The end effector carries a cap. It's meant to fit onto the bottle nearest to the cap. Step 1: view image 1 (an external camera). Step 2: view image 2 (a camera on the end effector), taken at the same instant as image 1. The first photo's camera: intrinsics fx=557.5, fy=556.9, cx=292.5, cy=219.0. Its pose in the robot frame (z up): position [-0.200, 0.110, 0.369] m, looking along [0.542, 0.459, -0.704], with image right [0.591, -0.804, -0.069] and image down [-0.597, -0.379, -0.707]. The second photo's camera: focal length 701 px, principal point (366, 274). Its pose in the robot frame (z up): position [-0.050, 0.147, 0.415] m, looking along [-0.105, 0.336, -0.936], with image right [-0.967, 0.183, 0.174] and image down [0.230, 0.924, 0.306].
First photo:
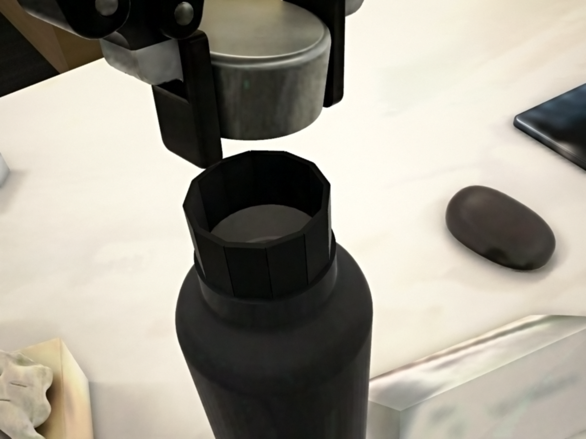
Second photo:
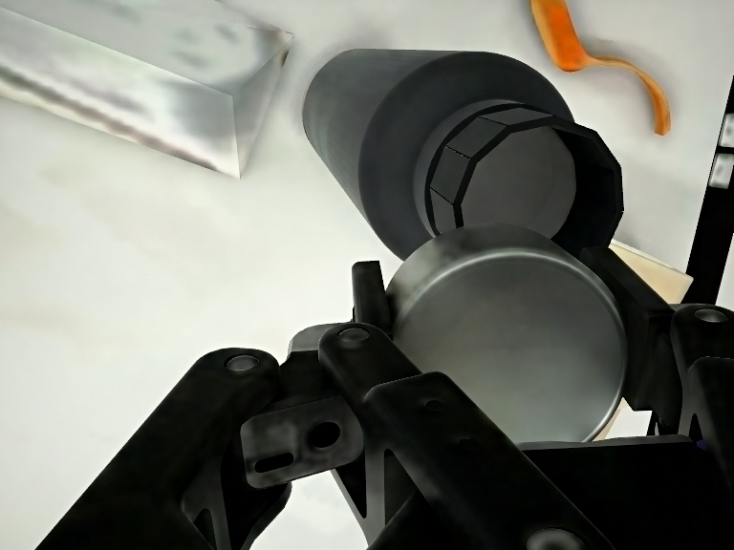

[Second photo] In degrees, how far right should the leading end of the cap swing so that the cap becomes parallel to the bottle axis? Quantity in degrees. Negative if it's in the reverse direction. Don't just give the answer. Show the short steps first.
Leading end at (485, 329)
20 mm back along its center line: (503, 362)
If it were straight, that would be at (518, 366)
The difference has a component of 14.9 px left
At about 4.71 px/mm, that's 14.9 / 4.71 = 3.2 mm
Its tail end leans asin(3.2 / 20) = 9° that way, so its leading end points right
Answer: -9

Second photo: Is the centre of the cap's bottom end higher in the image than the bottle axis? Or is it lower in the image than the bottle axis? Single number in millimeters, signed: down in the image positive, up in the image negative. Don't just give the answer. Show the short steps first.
Leading end at (485, 329), bottle at (540, 208)
Gap along the axis ≈ 14.4 mm
Pushed straight on, it lands at (466, 307)
Its miss has a component of 95.7 px down in the image
Scale that way ≈ 3.91 px/mm
Offset = 95.7 / 3.91 = 24.5 mm
Answer: +24.5

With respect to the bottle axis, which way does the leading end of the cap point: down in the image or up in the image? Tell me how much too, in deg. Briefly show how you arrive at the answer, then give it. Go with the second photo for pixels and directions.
Leading end at (485, 329)
20 mm back along its center line: (503, 362)
If it were straight, that would be at (518, 366)
The difference has a component of 4.8 px up in the image
At about 4.51 px/mm, that's 4.8 / 4.51 = 1.1 mm
Its tail end leans asin(1.1 / 20) = 3° that way, so its leading end points down in the image
Answer: Down, 3°
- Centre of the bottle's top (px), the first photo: (256, 194)
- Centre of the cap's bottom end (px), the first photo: (244, 97)
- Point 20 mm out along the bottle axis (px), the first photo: (248, 139)
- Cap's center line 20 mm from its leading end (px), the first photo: (246, 36)
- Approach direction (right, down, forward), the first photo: [0.07, 0.71, 0.70]
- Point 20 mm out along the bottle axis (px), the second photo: (578, 228)
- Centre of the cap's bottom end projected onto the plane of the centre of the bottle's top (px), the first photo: (249, 134)
